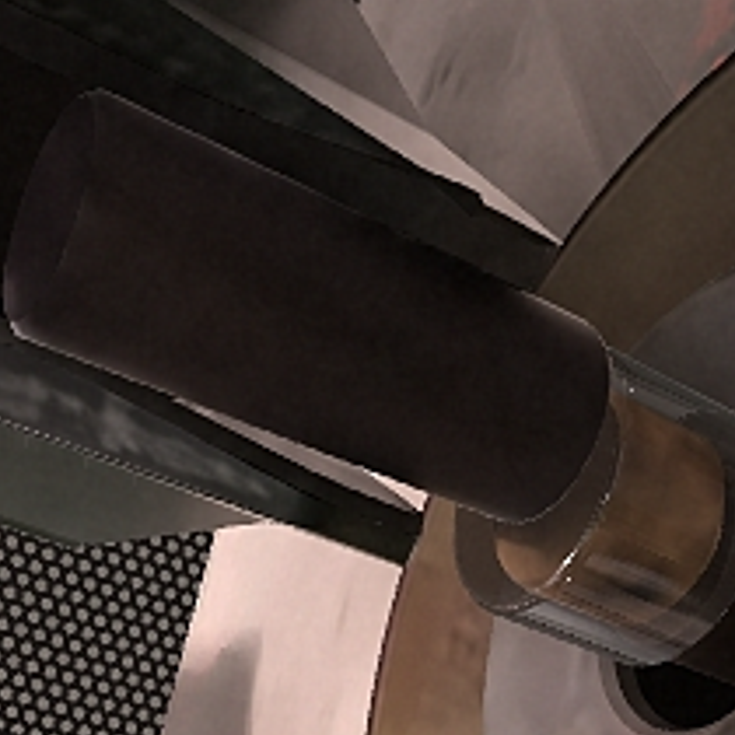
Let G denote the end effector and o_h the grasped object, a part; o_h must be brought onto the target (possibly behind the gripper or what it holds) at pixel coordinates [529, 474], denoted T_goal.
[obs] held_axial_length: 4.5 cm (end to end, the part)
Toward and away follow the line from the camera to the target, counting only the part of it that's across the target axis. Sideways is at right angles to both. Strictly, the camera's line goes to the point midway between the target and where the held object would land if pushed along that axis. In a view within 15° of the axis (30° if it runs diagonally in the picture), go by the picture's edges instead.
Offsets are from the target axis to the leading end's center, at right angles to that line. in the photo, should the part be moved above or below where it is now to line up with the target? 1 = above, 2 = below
2
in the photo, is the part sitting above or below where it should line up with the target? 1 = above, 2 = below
1
